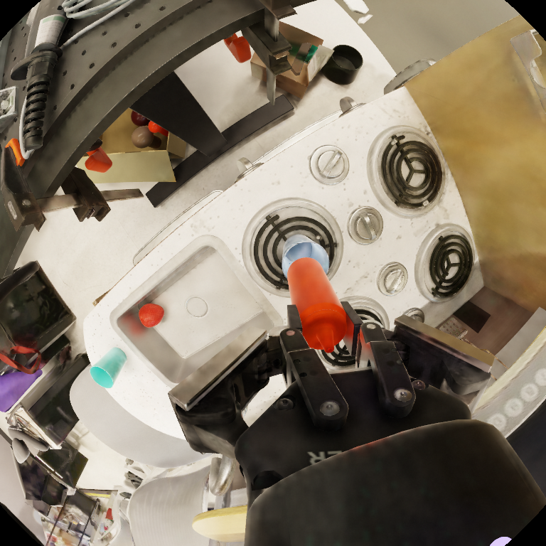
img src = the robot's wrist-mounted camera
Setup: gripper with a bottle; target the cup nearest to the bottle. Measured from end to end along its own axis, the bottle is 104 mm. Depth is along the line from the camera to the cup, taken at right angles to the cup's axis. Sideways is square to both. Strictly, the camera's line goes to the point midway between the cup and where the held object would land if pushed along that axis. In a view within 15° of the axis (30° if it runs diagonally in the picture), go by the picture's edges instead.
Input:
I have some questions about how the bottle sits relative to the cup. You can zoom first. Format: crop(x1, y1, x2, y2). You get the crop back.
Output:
crop(220, 230, 360, 370)
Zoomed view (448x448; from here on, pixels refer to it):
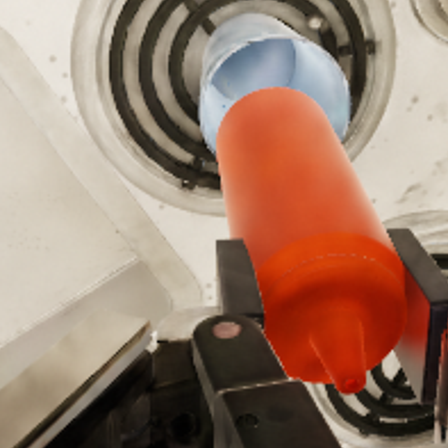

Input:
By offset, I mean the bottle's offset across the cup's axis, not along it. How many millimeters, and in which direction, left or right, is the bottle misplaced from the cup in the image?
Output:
5 mm, left

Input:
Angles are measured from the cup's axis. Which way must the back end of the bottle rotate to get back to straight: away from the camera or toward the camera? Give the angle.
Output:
Toward the camera, 4°

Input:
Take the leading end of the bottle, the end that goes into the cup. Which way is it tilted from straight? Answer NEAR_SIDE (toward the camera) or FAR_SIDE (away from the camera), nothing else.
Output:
NEAR_SIDE

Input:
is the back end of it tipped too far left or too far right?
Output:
left

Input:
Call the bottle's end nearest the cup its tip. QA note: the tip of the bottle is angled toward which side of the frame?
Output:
Right
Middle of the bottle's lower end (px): [273, 140]
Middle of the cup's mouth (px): [276, 111]
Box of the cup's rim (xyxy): [202, 38, 347, 179]
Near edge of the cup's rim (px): [241, 47]
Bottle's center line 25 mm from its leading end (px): [286, 179]
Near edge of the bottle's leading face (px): [246, 92]
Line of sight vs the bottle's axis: 25°
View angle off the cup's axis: 19°
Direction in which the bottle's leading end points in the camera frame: [-0.02, -0.40, 0.92]
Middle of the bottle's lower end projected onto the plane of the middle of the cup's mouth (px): [262, 118]
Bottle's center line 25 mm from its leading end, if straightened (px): [288, 170]
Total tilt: 6°
